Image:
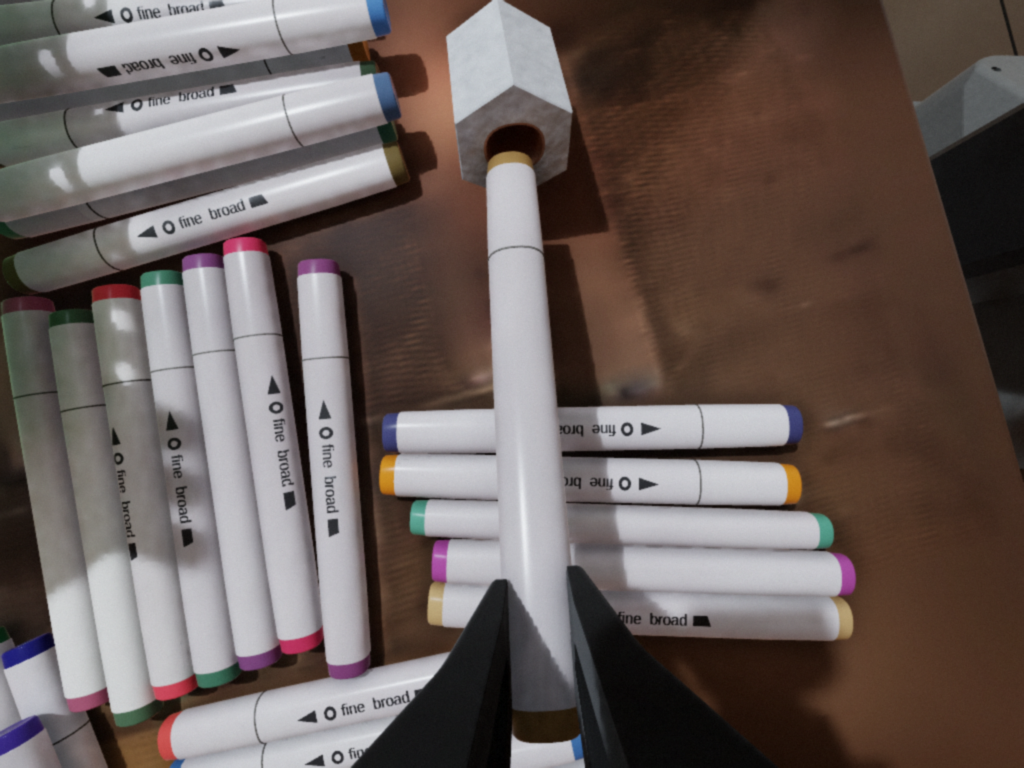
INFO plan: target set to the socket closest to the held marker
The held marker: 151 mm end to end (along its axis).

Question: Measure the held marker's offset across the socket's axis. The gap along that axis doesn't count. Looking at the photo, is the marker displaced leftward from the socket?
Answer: Yes
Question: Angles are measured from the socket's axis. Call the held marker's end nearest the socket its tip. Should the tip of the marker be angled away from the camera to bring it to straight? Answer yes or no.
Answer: yes
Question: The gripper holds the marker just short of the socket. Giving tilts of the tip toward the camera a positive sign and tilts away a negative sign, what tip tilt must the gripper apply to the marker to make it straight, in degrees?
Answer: -5°
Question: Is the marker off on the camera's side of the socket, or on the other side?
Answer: the other side
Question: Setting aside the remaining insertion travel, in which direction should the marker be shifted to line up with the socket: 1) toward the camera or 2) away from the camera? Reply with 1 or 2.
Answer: 1
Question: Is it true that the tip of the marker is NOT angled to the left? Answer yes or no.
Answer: yes
